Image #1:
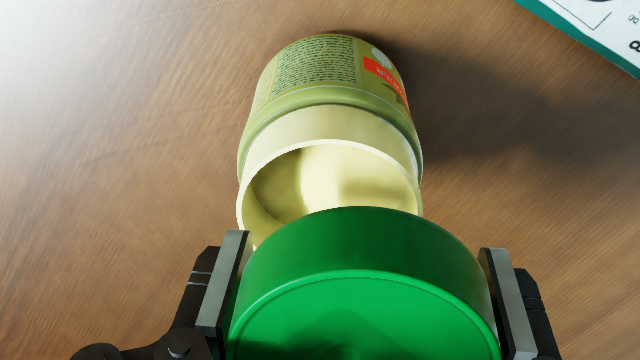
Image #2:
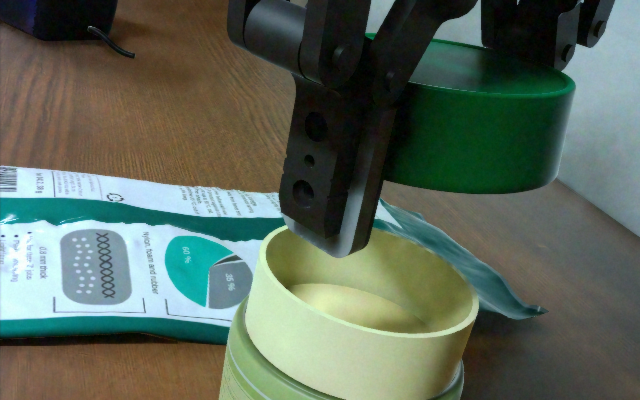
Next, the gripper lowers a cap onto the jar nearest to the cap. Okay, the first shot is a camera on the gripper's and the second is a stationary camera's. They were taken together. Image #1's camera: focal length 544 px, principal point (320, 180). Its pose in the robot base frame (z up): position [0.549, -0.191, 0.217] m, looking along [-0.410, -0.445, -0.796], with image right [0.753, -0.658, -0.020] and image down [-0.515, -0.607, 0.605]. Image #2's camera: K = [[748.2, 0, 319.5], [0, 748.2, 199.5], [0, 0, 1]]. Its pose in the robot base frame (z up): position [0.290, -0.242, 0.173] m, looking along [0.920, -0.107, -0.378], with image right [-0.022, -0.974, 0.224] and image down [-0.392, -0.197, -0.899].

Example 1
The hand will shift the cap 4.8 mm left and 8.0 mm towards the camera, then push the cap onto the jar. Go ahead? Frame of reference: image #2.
No. Tilt the cap's back end 6° right, pivoting on its leading end. Then make that move, and slide it straight on.
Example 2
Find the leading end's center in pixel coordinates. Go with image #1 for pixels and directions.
(362, 306)
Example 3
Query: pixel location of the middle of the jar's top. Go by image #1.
(329, 217)
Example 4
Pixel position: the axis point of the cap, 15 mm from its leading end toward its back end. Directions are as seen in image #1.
(361, 349)
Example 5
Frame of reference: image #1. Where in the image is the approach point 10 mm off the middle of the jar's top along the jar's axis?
(328, 238)
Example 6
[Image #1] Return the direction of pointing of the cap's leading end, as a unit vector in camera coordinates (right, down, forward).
[0.08, -0.53, 0.84]
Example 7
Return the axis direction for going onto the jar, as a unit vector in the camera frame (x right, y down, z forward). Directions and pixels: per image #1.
[0.02, -0.61, 0.80]
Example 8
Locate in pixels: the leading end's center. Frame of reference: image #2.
(425, 144)
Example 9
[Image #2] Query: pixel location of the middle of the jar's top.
(369, 271)
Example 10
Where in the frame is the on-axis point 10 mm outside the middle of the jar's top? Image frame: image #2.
(378, 239)
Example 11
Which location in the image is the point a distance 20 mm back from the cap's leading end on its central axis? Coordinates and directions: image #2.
(439, 70)
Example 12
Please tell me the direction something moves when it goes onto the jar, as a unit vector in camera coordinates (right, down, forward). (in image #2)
[-0.22, 0.90, 0.38]
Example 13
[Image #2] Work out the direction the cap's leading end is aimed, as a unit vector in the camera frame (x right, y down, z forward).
[-0.12, 0.92, 0.38]
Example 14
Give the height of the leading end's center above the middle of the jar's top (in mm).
36.7 mm
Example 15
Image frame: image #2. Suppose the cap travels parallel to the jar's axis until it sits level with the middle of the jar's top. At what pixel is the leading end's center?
(390, 264)
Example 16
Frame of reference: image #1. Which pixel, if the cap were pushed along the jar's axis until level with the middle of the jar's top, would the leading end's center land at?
(357, 218)
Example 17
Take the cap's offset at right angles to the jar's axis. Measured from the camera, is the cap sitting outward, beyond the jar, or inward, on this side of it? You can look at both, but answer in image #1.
Outward
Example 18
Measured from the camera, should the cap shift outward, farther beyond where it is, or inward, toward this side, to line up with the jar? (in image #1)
Inward
